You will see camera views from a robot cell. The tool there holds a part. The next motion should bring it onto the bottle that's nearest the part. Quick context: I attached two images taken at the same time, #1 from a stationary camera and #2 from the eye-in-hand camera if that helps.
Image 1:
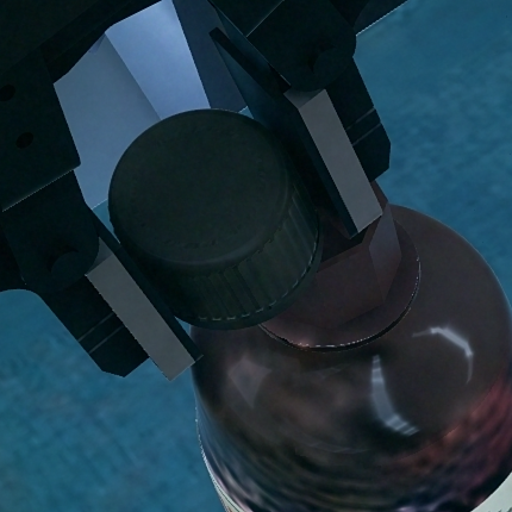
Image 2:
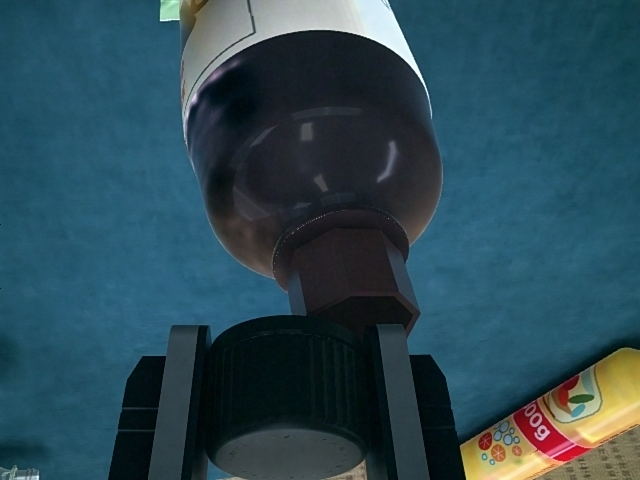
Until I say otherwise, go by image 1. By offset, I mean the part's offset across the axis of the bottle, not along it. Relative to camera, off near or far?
Near
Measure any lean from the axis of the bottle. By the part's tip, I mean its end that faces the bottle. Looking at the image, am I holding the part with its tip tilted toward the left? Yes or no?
No
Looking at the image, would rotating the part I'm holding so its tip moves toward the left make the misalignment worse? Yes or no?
No
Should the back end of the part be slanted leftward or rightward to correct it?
It should be slanted rightward.
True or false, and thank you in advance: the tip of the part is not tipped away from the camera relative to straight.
False
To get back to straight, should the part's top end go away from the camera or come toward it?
Away
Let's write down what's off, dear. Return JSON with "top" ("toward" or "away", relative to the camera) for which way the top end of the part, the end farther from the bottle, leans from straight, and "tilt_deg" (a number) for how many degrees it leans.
{"top": "toward", "tilt_deg": 7}
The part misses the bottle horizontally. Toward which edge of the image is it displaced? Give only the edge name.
left
